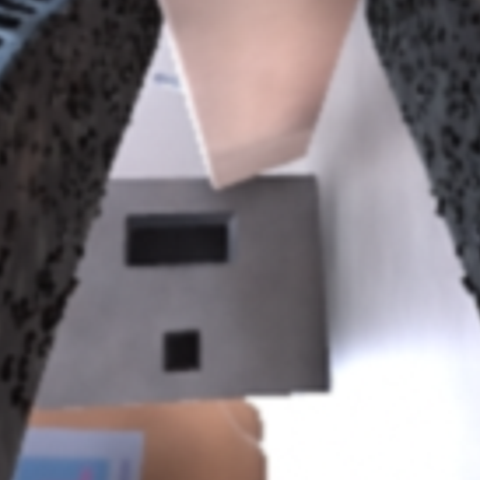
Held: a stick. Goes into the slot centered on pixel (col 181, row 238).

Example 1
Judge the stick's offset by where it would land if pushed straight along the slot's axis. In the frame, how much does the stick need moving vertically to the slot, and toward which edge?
21.4 mm, toward the bottom edge
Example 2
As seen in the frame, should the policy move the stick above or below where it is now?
Below
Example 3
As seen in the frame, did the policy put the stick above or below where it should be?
Above
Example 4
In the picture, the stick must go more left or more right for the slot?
More left
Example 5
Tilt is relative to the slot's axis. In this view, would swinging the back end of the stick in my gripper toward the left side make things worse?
Yes
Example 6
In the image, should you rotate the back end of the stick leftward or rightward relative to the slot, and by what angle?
Rightward, 5.7°
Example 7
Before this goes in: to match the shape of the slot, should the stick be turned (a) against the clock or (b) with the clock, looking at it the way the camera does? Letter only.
b
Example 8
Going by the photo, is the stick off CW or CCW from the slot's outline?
It's off 17.6° CCW.
